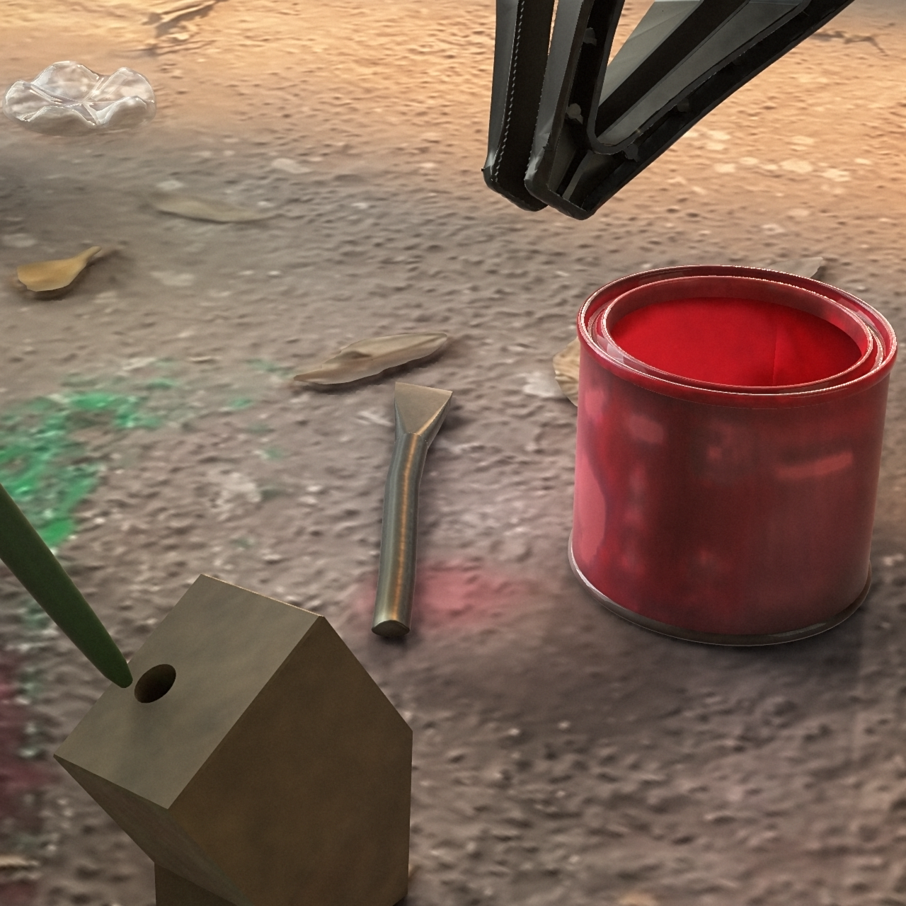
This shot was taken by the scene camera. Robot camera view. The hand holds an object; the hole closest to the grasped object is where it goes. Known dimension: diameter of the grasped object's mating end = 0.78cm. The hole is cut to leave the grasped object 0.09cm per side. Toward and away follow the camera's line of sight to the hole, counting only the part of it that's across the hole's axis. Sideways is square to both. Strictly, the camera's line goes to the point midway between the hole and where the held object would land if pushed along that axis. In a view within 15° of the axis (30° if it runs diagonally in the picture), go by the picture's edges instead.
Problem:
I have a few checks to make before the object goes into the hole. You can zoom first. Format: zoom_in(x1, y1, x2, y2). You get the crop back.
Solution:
zoom_in(50, 620, 210, 780)
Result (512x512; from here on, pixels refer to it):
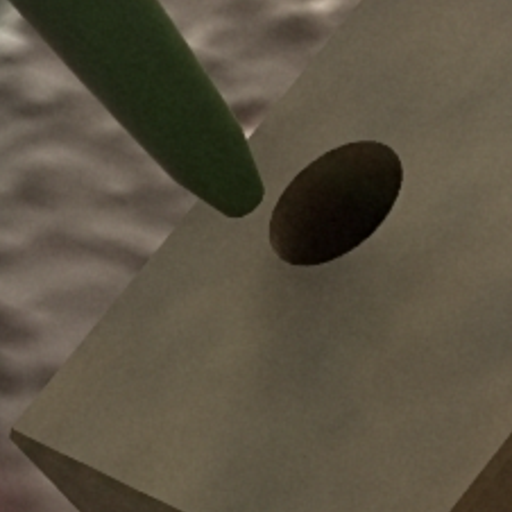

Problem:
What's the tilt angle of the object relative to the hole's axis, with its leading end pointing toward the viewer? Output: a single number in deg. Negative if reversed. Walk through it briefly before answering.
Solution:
If it were straight, the object would be seen about 53° from end-on
It's seen about 47° from end-on
Its back end leans 53 - 47 = 6° toward the viewer, so its leading end points away from the viewer
Final answer: -6

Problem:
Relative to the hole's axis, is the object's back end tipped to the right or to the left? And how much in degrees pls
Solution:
Right, 3°

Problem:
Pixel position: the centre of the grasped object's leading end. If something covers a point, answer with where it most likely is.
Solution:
(242, 198)

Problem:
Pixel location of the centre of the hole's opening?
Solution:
(335, 203)

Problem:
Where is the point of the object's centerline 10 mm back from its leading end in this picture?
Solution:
(167, 102)

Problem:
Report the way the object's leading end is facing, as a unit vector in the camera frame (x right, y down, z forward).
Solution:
[0.35, 0.65, 0.67]

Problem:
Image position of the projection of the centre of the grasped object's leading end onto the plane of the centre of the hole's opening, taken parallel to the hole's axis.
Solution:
(274, 234)

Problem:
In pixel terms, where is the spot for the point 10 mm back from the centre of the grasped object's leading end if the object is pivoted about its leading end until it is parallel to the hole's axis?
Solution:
(154, 99)

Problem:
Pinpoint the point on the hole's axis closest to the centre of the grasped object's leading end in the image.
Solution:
(303, 166)
